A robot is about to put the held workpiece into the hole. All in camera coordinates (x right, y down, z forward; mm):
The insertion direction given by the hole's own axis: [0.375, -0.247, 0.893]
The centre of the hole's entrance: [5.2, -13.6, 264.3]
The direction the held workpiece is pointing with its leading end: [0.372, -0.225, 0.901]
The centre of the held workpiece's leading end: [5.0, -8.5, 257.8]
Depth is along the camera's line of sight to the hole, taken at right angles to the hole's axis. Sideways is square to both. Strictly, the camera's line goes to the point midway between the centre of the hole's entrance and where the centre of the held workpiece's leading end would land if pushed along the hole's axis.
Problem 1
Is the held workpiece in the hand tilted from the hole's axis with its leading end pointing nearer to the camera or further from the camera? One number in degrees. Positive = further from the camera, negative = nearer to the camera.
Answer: 1
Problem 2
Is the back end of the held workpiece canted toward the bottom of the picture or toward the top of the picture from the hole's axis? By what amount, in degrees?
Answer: 1 deg up
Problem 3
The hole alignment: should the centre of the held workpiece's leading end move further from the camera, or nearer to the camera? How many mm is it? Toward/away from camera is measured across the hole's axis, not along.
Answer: 0.5 mm further
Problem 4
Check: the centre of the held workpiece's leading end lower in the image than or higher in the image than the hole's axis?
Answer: lower
